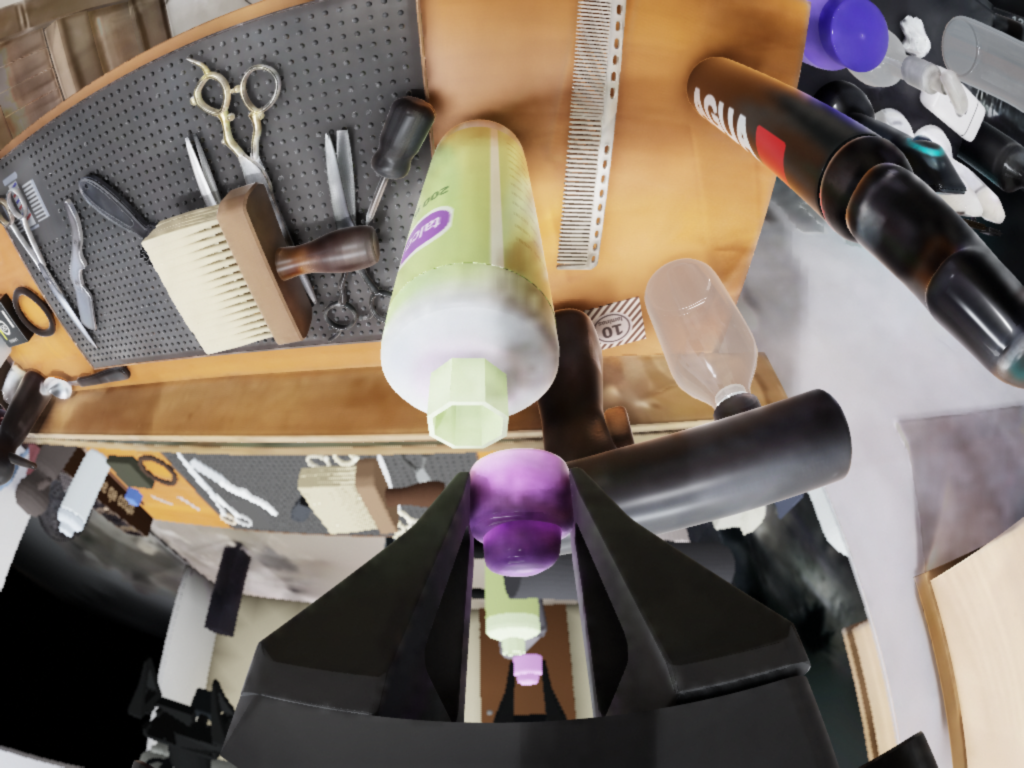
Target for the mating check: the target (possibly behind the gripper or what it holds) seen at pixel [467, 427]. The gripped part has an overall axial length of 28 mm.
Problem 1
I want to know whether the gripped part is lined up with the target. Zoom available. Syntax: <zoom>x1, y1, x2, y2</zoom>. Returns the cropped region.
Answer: <zoom>390, 360, 710, 680</zoom>
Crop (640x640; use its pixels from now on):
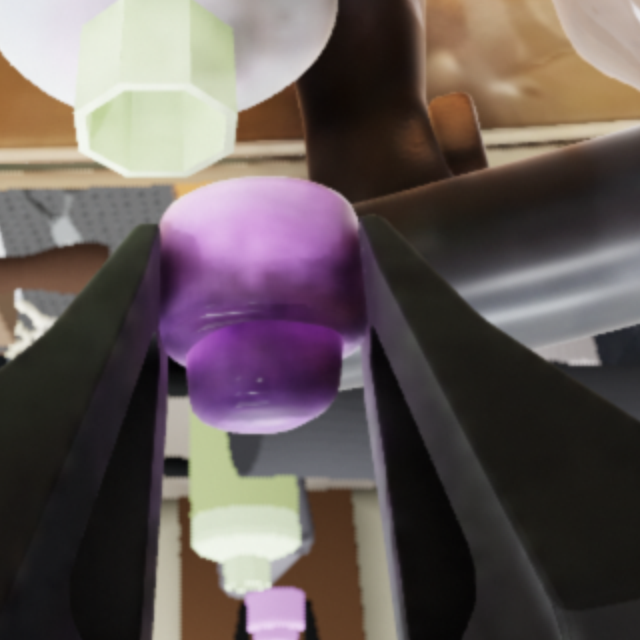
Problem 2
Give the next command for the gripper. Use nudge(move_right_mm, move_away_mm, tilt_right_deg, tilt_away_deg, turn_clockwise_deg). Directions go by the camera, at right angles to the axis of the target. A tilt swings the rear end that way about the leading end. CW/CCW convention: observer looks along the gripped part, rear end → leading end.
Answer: nudge(-13.4, -13.1, 0, -1, 0)
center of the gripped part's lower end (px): (258, 225)
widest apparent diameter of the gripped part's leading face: 199 px
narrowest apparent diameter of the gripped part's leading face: 97 px
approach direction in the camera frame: [-0.04, -0.75, 0.66]
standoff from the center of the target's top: 6.4 mm
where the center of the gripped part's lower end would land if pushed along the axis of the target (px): (255, 186)
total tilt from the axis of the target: 1.0°
